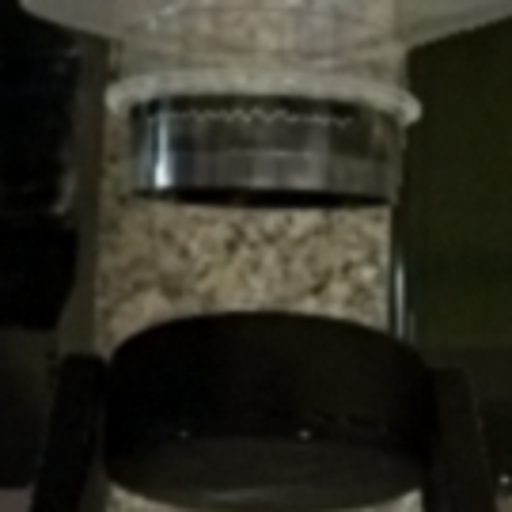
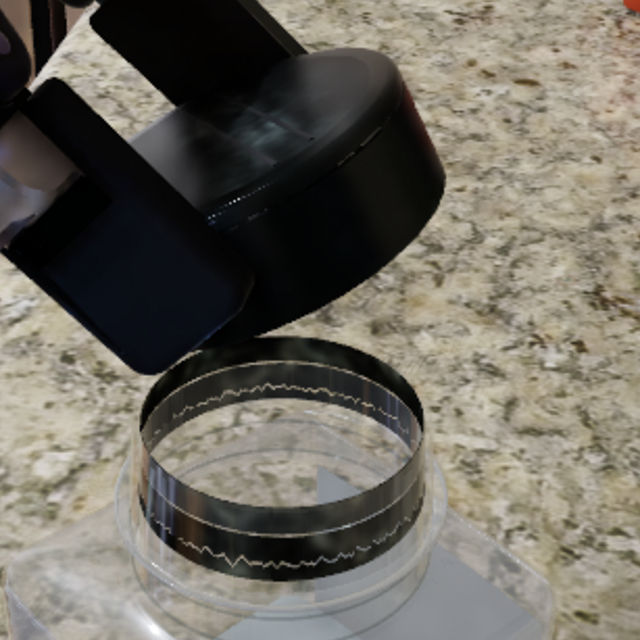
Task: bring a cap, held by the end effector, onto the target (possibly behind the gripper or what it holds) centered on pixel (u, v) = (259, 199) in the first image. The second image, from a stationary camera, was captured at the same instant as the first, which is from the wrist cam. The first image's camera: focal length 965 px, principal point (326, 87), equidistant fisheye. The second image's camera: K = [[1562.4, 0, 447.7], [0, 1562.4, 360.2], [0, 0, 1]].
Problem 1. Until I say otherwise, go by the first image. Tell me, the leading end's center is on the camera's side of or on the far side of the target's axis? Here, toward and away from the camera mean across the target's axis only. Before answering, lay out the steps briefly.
The first image: leading end at (267, 375), target at (259, 199)
The second image: leading end at (282, 246), target at (283, 415)
Let g be the gap along the axis, d the offset away from the first image's camera, and s the offset to the right in the first image
s ≈ 2.1 mm
In the first image it looks 30.4 mm out along the axis: 1.0 g + 0.08 d = 30.4
In the second image it looks -0.4 mm across the axis (right is positive): 0.98 d + 0.22 s = -0.4
Solving: g = 30.5 mm, d = -0.9 mm
Final answer: Camera's side

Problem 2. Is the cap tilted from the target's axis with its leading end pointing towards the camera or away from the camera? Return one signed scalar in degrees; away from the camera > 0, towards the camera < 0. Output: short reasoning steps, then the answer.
If it were straight, the cap would be seen about 96° from end-on
It's seen about 69° from end-on
Its back end leans 96 - 69 = 27° towards the camera, so its leading end points away from the camera
Final answer: 27

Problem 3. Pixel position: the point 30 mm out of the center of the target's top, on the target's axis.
(254, 371)

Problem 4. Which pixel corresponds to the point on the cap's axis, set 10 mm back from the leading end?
(266, 430)

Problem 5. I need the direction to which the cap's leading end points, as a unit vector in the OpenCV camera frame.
[-0.01, -0.79, 0.62]

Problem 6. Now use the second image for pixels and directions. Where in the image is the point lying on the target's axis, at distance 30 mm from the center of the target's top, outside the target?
(284, 257)

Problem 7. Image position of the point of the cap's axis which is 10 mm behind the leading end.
(253, 190)

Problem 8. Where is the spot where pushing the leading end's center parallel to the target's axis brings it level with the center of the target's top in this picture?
(281, 407)

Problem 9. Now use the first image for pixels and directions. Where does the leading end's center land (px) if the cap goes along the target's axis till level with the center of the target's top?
(272, 199)
